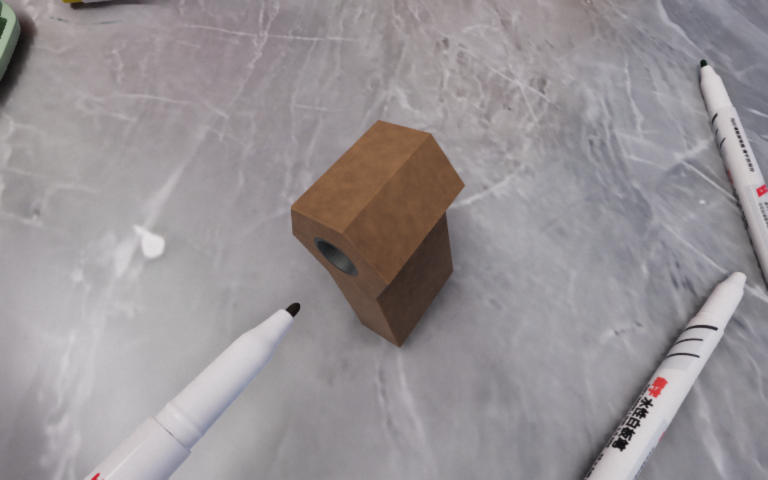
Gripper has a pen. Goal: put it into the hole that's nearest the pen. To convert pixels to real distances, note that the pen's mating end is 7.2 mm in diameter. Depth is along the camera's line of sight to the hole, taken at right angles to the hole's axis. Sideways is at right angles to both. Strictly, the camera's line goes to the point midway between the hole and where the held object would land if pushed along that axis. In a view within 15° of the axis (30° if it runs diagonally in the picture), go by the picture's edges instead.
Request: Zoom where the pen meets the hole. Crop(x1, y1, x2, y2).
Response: crop(180, 230, 400, 450)
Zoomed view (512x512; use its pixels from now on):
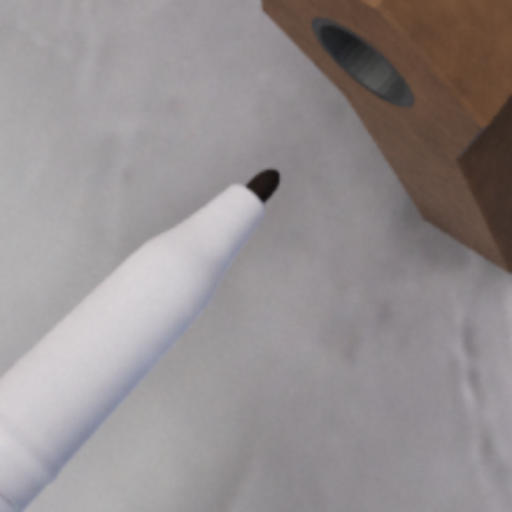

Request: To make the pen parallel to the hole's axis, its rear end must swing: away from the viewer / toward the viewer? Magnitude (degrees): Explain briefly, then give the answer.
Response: If it were straight, the pen would be seen about 82° from end-on
It's seen about 70° from end-on
Its rear end leans 82 - 70 = 12° toward the viewer, so its leading end points away from the viewer
Answer: 12° away

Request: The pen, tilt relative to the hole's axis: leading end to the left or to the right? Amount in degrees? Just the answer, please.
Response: 3° right
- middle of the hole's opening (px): [362, 63]
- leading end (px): [277, 171]
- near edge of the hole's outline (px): [372, 50]
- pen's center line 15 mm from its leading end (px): [161, 289]
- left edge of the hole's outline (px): [319, 27]
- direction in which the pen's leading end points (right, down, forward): [0.55, -0.60, 0.58]

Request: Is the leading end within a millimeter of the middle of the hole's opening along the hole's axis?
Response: no
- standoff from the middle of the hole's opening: 13.1 mm
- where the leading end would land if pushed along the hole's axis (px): [362, 73]
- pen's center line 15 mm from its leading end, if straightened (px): [167, 298]
